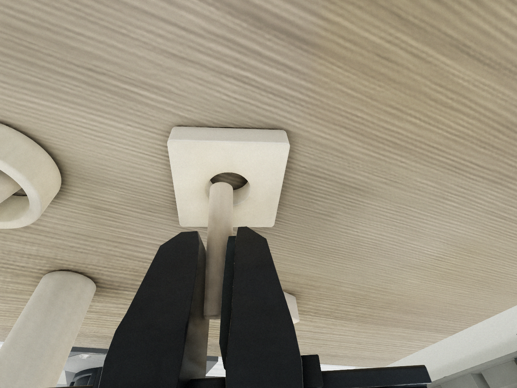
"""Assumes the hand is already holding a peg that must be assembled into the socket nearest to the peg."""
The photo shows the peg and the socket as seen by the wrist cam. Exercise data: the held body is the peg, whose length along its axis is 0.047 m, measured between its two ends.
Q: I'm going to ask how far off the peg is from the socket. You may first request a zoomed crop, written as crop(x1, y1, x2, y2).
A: crop(140, 130, 300, 290)
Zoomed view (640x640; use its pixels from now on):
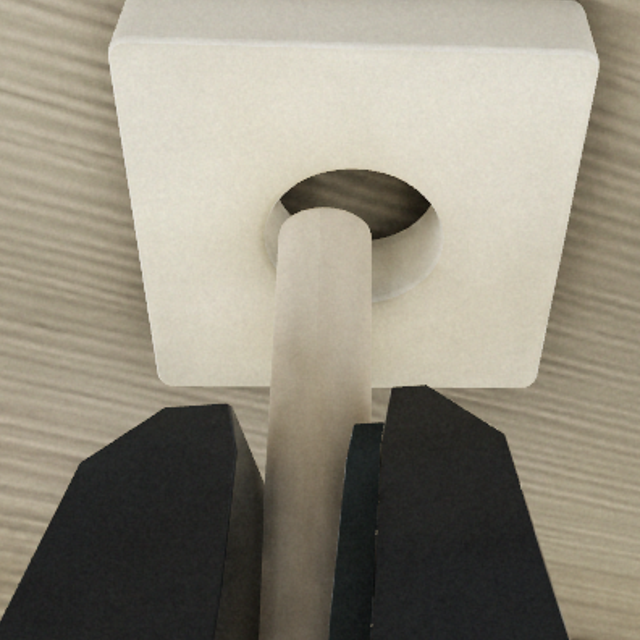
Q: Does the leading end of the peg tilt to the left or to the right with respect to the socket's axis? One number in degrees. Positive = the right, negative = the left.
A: -1
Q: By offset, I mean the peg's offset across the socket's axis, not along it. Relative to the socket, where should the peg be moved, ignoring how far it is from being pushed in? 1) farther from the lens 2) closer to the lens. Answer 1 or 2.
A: 1
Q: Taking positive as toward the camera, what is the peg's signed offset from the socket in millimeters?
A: +2.7 mm
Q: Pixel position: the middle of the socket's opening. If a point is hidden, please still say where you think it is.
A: (354, 241)
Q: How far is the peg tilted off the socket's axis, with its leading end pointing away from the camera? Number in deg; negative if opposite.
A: -15
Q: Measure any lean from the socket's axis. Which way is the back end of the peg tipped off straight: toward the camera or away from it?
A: The back end is tipped away from the camera.
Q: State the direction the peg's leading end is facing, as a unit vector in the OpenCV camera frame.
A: [-0.05, -0.84, 0.54]
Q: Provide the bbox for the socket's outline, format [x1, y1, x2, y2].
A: [266, 172, 441, 303]
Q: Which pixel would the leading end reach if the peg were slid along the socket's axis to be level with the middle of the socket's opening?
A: (326, 219)
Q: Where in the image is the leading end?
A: (325, 230)
